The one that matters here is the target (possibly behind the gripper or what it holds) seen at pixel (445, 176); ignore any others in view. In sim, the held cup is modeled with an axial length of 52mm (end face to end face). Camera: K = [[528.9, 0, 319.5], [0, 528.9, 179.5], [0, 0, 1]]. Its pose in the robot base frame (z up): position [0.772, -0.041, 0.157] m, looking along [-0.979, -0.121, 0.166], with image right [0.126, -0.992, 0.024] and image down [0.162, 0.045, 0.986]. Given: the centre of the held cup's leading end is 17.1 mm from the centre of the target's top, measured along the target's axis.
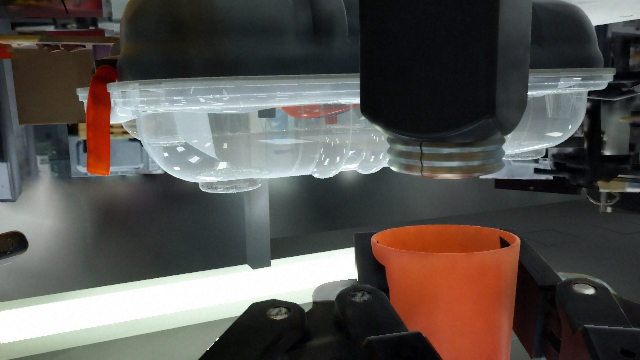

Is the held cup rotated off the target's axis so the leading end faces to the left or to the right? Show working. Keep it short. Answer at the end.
Leading end at (443, 235)
30 mm back along its center line: (446, 340)
If it were straight, that would be at (441, 336)
The difference has a component of 4.9 px to the right
At about 3.6 px/mm, that's 4.9 / 3.6 = 1.4 mm
Its tail end leans asin(1.4 / 30) = 3° that way, so its leading end points to the left
So: left
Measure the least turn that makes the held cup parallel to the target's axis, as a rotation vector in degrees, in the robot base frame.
[-1, -5, 0]
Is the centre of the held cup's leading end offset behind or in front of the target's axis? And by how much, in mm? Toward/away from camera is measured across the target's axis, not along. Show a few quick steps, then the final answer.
Leading end at (443, 235), target at (445, 176)
Gap along the axis ≈ 17.1 mm
Pushed straight on, it lands at (444, 175)
Its miss has a component of 1.1 px away from the viewer
Scale that way ≈ 0.59 px/mm
Offset = 1.1 / 0.59 = 1.9 mm
So: 1.9 mm behind
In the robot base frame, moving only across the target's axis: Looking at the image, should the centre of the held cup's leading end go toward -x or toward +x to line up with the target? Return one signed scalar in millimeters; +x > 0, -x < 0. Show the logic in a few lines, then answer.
Move to the right ≈ 0.4 mm, along [0.35, -0.94, 0.00]
Move away from the viewer ≈ -1.9 mm, along [-0.94, -0.35, 0.00]
x: 0.4 × 0.35 + -1.9 × -0.94 = 1.9 mm
So: 1.9
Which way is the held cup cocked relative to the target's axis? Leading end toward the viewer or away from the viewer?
away
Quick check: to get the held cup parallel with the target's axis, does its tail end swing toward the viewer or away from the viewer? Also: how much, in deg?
4° away
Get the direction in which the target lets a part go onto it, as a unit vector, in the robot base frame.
[0.00, 0.00, -1.00]
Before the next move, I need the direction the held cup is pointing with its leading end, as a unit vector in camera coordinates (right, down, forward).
[-0.05, -1.00, -0.08]
